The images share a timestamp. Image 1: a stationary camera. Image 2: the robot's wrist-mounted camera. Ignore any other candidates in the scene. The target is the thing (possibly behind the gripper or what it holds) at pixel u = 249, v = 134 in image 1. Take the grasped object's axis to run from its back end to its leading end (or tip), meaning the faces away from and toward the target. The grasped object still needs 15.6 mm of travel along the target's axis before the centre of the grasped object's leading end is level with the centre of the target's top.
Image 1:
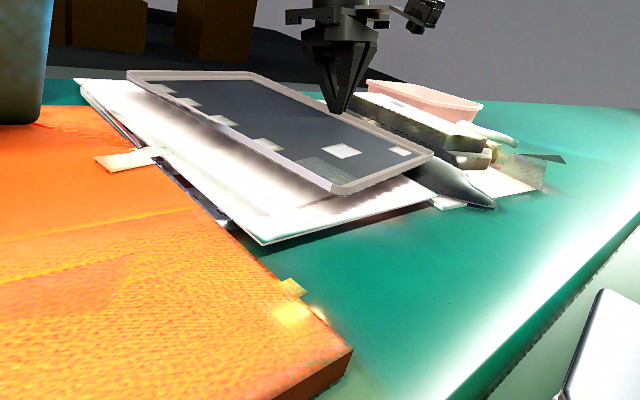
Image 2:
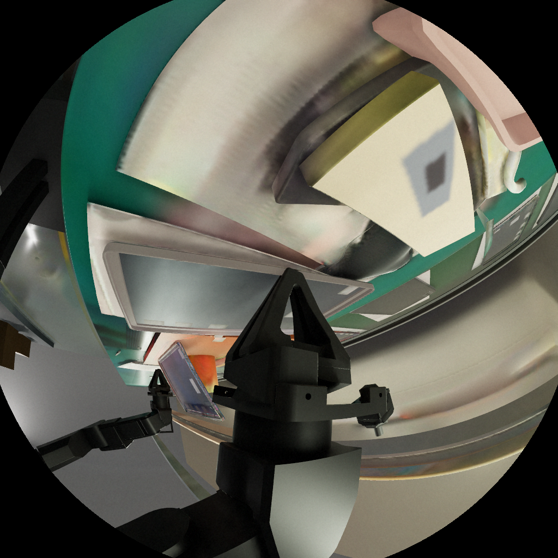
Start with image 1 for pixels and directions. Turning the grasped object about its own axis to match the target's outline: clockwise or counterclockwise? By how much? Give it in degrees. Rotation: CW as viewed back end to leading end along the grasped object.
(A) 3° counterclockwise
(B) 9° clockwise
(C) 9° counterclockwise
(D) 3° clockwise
B
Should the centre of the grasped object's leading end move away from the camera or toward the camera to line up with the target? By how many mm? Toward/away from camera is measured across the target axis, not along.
Can't tell exactly from this view: somewhere between 18 mm toward and 8 mm toward. I'd look again from closer, or from another side.
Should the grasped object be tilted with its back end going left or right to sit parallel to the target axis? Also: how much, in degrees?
0°
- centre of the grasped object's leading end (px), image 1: [281, 120]
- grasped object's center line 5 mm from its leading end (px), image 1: [282, 115]
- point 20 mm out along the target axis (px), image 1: [253, 113]
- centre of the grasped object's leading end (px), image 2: [242, 307]
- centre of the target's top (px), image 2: [224, 303]
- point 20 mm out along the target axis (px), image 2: [225, 319]
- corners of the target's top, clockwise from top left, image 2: [83, 202], [362, 286], [274, 333], [101, 313]
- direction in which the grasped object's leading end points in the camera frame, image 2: [-0.17, -0.87, 0.47]
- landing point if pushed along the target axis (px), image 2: [241, 294]
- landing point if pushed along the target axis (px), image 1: [277, 136]
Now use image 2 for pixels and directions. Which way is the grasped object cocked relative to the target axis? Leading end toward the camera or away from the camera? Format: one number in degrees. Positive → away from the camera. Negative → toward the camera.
-1
